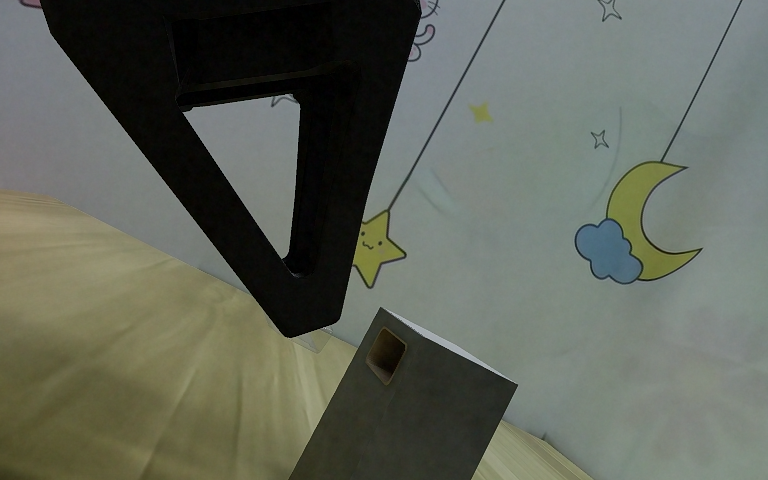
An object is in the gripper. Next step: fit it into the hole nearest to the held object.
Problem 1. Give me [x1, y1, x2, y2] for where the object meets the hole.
[290, 290, 440, 440]
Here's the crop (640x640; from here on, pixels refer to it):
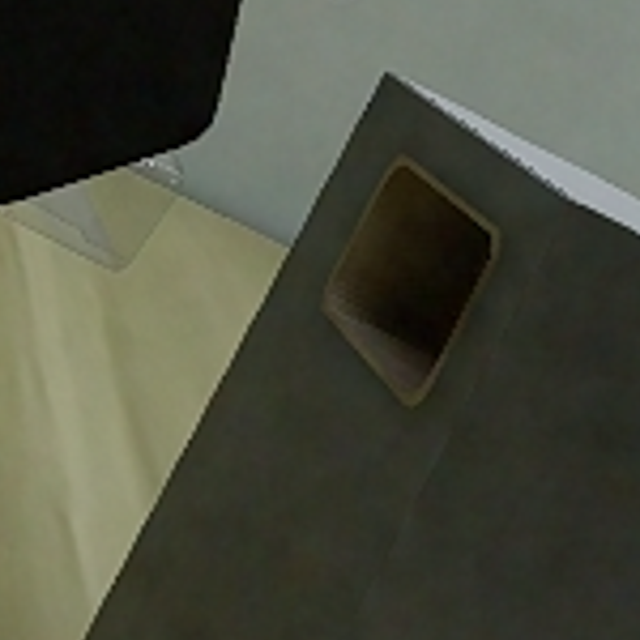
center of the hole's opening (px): (405, 272)
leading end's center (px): (125, 171)
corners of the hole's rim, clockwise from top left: (398, 158), (499, 241), (414, 404), (323, 299)
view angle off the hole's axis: 65 deg
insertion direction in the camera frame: [0.82, 0.47, 0.32]
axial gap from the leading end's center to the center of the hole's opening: 21.0 mm
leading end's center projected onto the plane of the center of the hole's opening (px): (398, 301)
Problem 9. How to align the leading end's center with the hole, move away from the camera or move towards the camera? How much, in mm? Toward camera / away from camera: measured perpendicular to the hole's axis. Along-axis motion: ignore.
away, 0.9 mm
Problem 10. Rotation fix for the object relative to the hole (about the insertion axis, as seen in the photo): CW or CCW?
CCW
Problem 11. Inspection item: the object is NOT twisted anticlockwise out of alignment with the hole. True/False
True
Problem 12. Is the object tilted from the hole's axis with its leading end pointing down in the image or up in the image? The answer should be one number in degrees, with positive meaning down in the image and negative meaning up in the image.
2
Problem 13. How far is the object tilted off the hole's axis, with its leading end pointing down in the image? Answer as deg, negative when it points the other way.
2
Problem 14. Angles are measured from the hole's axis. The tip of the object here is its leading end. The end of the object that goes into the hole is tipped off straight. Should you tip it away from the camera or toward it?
toward
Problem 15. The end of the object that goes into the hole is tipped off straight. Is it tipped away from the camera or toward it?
away
